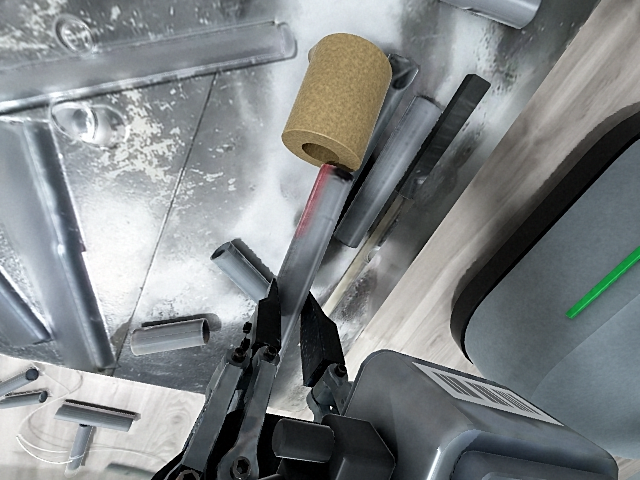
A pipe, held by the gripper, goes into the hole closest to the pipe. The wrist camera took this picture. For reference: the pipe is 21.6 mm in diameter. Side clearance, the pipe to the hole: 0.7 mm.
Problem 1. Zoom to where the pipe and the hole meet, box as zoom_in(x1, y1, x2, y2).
zoom_in(220, 90, 420, 290)
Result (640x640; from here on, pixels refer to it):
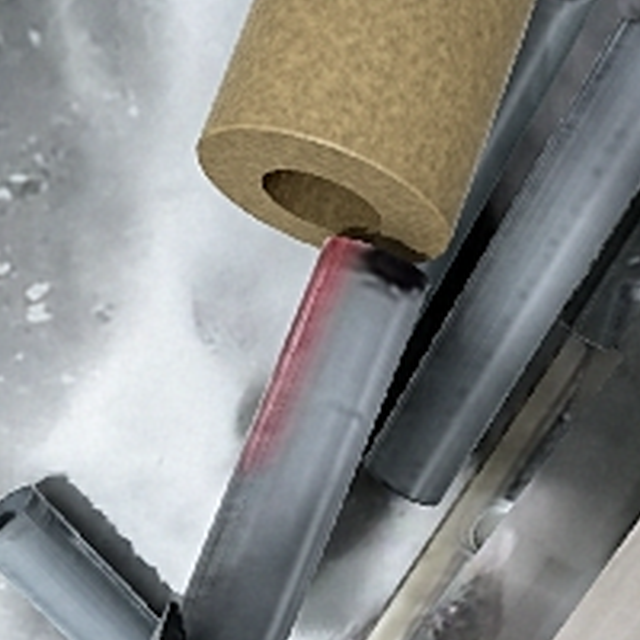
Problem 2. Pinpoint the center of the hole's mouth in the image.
(321, 203)
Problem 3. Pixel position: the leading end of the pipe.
(377, 262)
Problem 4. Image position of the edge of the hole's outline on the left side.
(261, 180)
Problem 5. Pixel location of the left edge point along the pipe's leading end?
(324, 240)
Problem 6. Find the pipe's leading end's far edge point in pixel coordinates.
(371, 274)
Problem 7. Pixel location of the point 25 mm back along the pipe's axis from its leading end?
(328, 384)
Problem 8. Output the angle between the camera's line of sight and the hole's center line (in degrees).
69
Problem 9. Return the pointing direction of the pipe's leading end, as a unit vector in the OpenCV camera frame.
[0.37, -0.93, 0.00]
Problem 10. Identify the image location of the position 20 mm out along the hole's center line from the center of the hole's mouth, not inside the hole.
(283, 305)
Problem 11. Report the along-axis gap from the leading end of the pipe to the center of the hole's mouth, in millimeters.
3.4
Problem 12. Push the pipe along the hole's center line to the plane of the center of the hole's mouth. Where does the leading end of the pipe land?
(383, 246)
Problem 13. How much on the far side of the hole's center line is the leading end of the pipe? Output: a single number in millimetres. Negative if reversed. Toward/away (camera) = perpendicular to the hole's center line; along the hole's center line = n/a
9.3
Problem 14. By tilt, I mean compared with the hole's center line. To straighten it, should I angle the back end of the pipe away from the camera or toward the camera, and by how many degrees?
Toward the camera, 5 degrees
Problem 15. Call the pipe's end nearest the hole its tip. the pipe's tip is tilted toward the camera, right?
yes
